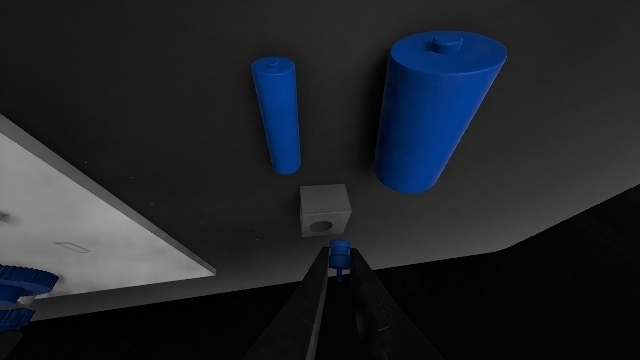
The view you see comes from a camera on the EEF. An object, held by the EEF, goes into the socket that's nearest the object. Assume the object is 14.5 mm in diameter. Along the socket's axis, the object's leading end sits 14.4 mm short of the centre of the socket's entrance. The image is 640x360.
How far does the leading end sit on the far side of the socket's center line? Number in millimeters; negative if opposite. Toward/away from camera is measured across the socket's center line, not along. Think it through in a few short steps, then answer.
Leading end at (339, 242), socket at (320, 226)
Gap along the axis ≈ 14.4 mm
Pushed straight in, it lands at (335, 221)
Its miss has a component of 2.4 px nearer to the camera
Scale that way ≈ 0.64 px/mm
Offset = 2.4 / 0.64 = 3.8 mm
=> -3.8

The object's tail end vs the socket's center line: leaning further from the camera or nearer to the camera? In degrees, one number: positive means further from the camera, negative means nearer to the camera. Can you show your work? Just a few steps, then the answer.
If it were straight, the object would be seen about 70° from end-on
It's seen about 77° from end-on
Its tail end leans 77 - 70 = 7° further from the camera, so its leading end points nearer to the camera
=> 7

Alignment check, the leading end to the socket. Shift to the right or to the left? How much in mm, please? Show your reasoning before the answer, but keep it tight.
Leading end at (339, 242), socket at (320, 226)
Gap along the axis ≈ 14.4 mm
Pushed straight in, it lands at (335, 221)
Its miss has a component of 15.4 px to the right
Scale that way ≈ 1.46 px/mm
Offset = 15.4 / 1.46 = 10.5 mm
=> 10.5 mm left

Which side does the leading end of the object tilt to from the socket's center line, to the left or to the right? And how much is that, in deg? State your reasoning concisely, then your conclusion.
Leading end at (339, 242)
20 mm back along its center line: (339, 277)
If it were straight, that would be at (346, 276)
The difference has a component of 7.4 px to the left
At about 1.74 px/mm, that's 7.4 / 1.74 = 4.3 mm
Its tail end leans asin(4.3 / 20) = 12° that way, so its leading end points to the right
=> 12° right
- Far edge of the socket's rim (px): (321, 231)
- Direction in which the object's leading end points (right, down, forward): [0.07, -0.86, 0.51]
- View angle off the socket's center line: 65°
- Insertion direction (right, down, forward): [-0.13, -0.77, 0.62]
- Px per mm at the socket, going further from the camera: 0.6
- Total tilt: 14°
